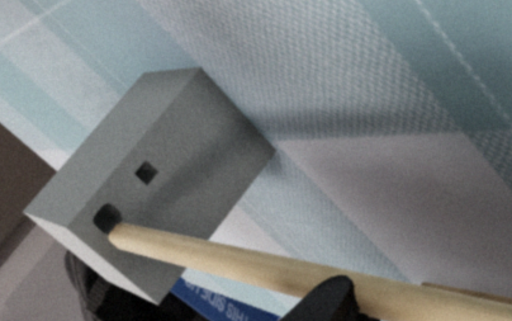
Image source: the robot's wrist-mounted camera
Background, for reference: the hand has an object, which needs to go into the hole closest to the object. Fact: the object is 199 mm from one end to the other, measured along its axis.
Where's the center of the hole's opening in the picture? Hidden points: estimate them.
(108, 219)
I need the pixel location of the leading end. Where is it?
(120, 235)
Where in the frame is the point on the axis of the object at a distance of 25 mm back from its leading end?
(161, 245)
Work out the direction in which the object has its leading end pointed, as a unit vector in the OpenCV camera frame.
[-0.55, -0.07, 0.83]
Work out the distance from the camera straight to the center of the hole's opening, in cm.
19.8 cm
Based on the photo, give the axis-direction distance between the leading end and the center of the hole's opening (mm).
2
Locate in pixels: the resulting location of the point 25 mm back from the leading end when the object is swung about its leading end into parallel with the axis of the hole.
(163, 250)
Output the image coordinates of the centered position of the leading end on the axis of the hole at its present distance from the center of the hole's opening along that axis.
(111, 220)
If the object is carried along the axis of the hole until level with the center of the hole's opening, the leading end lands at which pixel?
(117, 234)
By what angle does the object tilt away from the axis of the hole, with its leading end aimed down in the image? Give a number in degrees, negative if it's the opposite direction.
1.9
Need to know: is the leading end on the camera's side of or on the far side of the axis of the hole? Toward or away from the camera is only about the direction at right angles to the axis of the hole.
Far side
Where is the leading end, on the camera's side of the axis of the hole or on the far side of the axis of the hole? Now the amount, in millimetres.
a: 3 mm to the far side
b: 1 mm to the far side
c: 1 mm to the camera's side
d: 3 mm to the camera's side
a
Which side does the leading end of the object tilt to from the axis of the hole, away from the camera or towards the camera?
Away
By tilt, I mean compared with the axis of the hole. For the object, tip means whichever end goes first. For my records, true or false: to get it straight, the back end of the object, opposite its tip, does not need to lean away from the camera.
False
